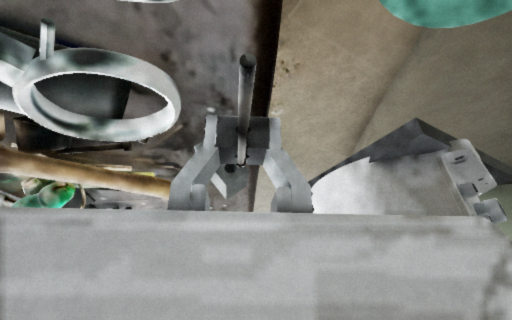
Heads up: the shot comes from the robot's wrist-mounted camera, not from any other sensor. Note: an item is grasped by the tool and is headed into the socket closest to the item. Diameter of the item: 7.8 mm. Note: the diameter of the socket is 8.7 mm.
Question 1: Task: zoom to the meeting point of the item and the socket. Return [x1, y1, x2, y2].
[170, 110, 270, 210]
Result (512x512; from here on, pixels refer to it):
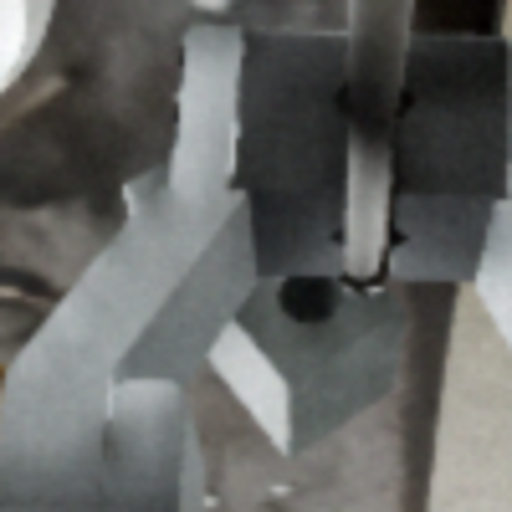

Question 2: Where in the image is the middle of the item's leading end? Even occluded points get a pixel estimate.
(361, 268)

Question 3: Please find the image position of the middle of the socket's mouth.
(310, 295)

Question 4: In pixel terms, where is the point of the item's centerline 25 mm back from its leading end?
(364, 227)

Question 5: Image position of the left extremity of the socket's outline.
(278, 294)

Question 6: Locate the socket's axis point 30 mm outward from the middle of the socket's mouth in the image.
(310, 178)

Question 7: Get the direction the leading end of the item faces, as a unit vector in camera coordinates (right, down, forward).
[-0.07, 0.21, 0.98]

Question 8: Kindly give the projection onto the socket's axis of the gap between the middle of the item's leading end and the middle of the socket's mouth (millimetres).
2.1

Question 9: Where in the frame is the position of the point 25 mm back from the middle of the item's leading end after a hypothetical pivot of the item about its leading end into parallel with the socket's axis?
(366, 169)

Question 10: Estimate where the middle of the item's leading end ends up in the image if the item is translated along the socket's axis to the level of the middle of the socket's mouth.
(360, 275)

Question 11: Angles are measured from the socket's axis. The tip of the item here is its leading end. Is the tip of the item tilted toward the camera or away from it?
away

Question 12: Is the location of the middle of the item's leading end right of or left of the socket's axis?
right

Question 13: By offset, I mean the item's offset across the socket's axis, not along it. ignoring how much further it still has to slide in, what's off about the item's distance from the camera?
it's too far

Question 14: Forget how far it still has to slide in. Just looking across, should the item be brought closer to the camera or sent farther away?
closer

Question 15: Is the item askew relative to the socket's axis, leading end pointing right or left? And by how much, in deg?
0 deg

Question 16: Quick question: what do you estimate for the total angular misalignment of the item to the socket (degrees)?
18
